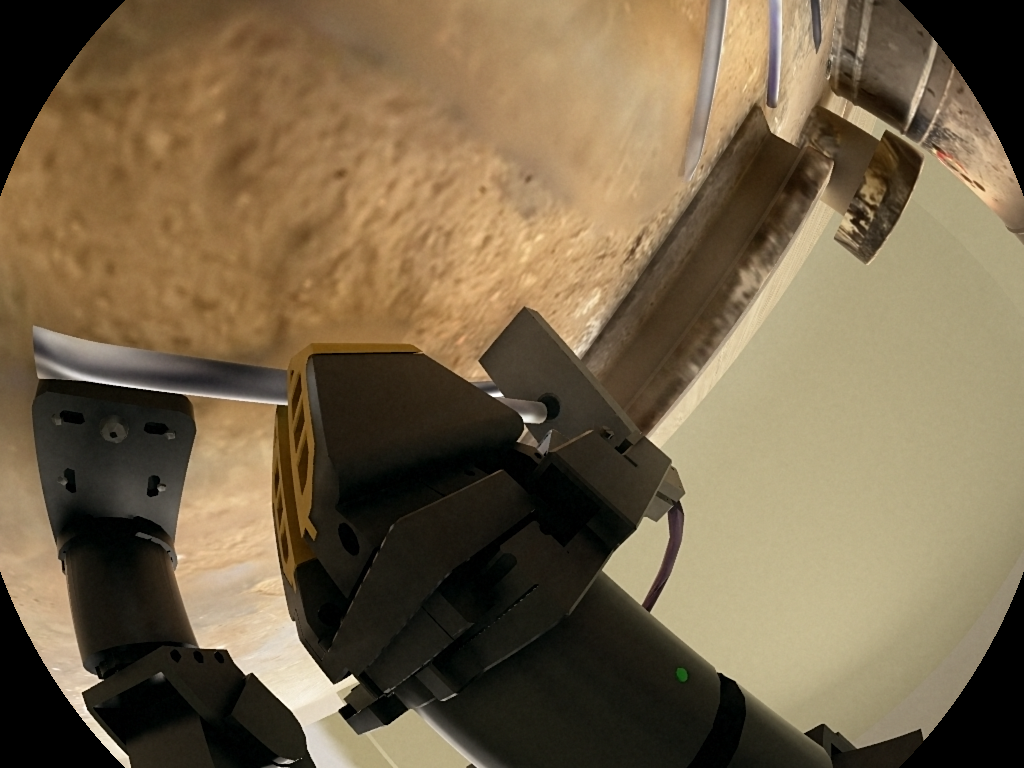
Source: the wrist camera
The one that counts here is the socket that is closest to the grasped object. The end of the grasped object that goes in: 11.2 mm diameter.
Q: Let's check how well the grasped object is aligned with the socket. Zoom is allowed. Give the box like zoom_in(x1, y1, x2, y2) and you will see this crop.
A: zoom_in(470, 360, 570, 460)
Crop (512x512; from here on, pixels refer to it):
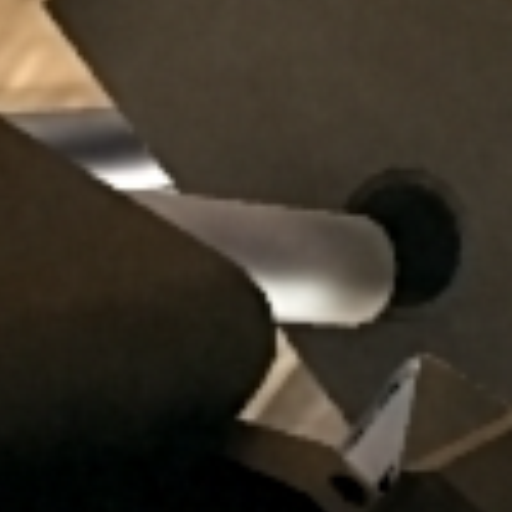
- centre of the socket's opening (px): [404, 244]
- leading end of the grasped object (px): [352, 270]
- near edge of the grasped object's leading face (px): [396, 267]
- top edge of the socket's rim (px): [400, 180]
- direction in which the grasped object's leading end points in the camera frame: [0.68, 0.11, 0.72]
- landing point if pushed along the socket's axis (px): [399, 267]

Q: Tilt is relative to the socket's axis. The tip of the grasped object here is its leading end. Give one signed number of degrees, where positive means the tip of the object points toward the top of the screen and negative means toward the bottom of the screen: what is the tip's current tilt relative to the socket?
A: -5

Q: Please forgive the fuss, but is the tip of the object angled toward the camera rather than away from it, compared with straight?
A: Yes

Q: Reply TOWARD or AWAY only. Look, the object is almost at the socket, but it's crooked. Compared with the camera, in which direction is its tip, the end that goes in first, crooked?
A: TOWARD
